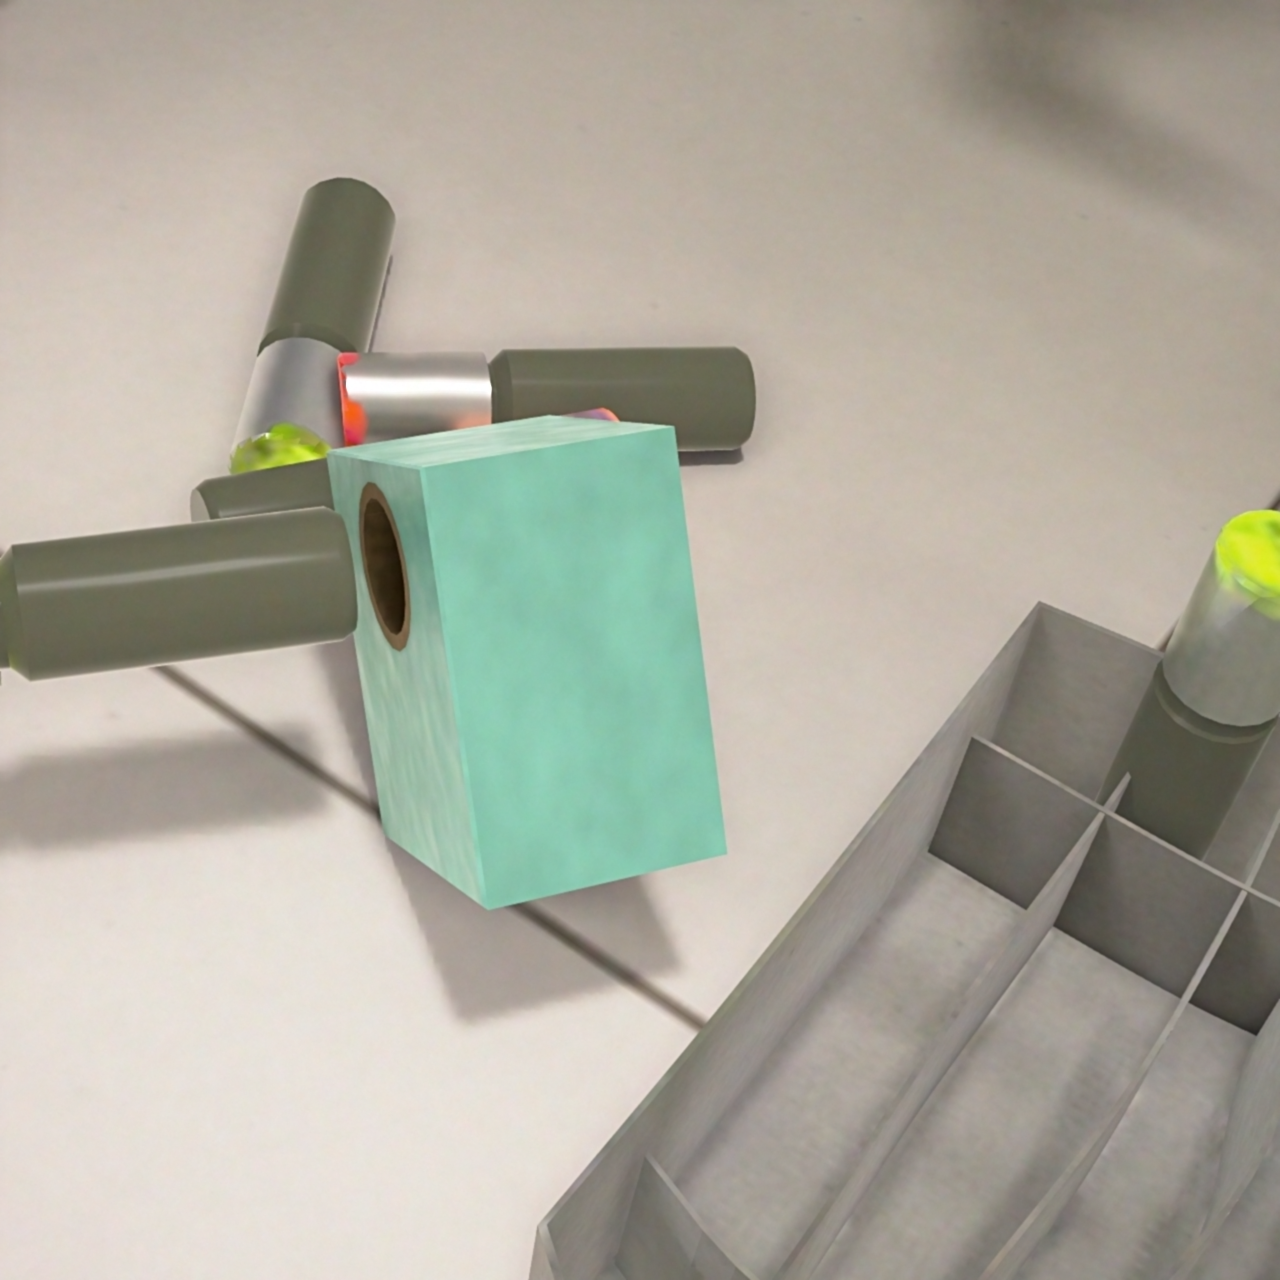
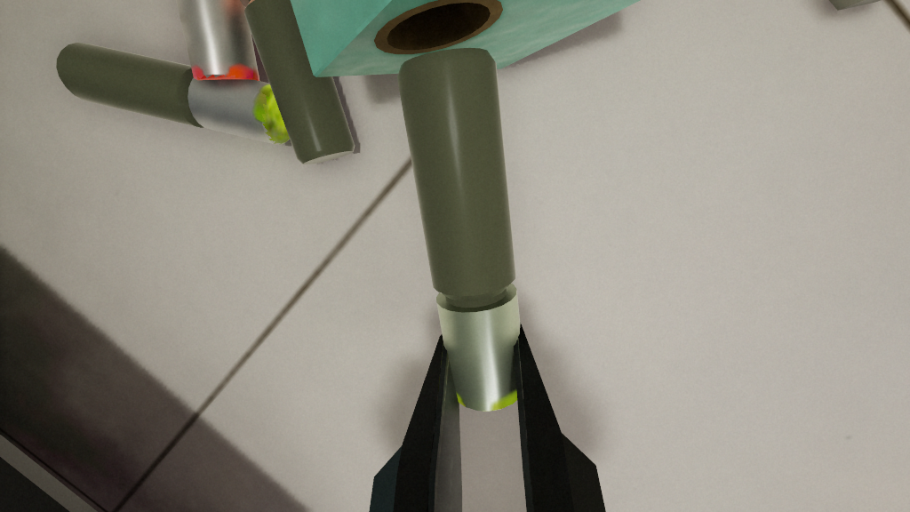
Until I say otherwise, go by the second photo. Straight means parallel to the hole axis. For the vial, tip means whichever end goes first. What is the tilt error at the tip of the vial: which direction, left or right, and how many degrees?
Right, 6°
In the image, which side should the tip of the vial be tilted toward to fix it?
Left
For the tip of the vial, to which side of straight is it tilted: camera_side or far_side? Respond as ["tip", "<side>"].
["tip", "camera_side"]
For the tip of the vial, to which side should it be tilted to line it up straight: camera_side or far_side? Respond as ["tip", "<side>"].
["tip", "far_side"]
